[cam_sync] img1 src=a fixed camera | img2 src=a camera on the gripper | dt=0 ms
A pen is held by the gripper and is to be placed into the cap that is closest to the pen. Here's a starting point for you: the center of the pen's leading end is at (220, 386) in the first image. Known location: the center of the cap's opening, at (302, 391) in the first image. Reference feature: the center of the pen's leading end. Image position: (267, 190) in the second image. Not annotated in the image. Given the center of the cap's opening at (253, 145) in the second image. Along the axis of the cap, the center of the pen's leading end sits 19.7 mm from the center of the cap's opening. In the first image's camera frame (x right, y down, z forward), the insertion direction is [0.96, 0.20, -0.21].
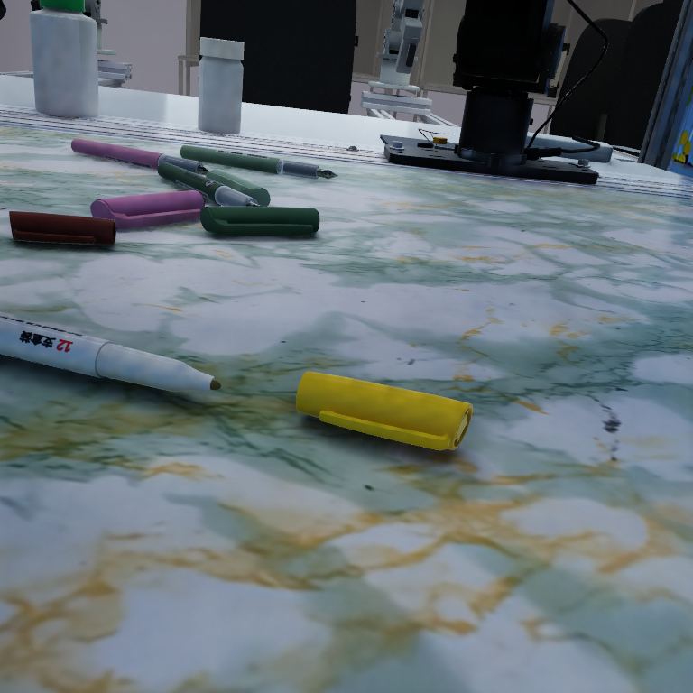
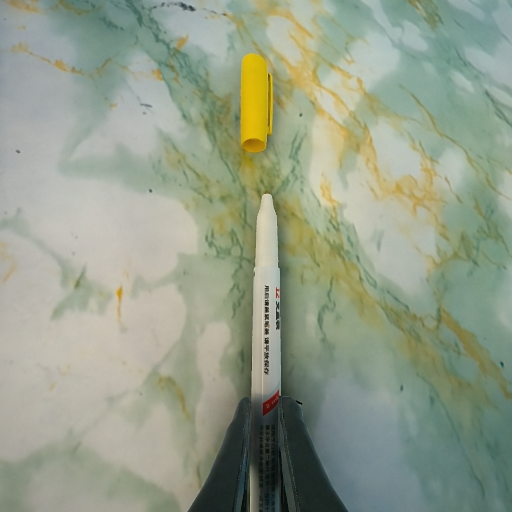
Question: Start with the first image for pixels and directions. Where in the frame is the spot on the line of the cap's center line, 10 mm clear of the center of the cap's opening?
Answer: (265, 383)
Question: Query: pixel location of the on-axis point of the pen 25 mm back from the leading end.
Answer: (132, 365)
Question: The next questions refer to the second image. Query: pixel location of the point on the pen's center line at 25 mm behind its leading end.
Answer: (266, 249)
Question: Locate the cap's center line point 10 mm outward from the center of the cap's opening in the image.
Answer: (253, 167)
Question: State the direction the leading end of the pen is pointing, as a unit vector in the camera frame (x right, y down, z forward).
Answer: [0.01, -0.98, 0.21]
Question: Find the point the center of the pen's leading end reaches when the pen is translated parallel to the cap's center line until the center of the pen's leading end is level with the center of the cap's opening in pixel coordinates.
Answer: (267, 148)
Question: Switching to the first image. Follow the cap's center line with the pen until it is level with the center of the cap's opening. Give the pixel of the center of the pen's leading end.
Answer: (294, 403)
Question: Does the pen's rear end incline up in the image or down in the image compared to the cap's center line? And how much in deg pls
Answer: 0°
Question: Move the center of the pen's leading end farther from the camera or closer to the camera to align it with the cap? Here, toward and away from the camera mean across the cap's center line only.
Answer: Farther
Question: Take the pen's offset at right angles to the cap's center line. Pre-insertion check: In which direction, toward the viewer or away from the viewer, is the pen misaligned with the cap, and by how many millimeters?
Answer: Toward the viewer, 5 mm
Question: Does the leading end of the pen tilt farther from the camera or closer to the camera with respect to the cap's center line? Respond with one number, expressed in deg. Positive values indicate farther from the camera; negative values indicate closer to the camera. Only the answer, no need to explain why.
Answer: 0
